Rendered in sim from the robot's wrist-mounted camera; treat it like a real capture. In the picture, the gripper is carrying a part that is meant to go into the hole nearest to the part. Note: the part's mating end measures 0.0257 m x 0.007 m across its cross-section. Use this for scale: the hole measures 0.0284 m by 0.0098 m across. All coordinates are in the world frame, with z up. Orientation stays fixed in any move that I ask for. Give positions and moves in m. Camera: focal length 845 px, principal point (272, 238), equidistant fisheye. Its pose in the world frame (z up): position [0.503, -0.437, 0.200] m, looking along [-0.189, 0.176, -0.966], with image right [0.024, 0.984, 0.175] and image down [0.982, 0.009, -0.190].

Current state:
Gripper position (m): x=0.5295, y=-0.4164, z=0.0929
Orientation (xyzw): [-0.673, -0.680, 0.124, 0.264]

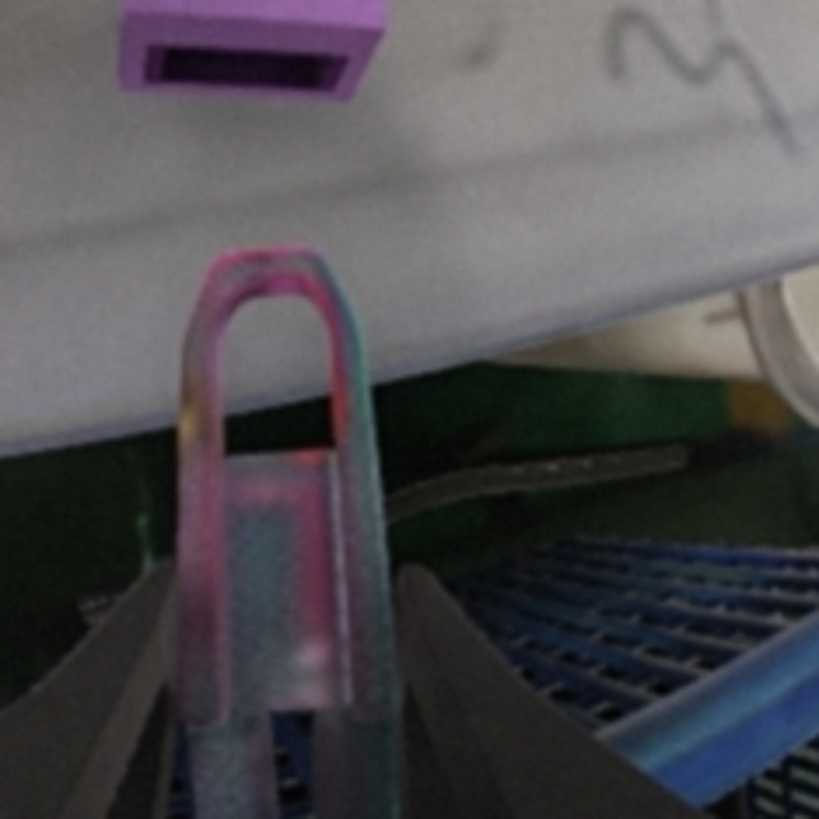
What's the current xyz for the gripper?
x=0.5295, y=-0.4164, z=0.0929
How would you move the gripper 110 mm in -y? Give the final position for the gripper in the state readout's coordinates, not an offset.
x=0.5295, y=-0.5264, z=0.0929
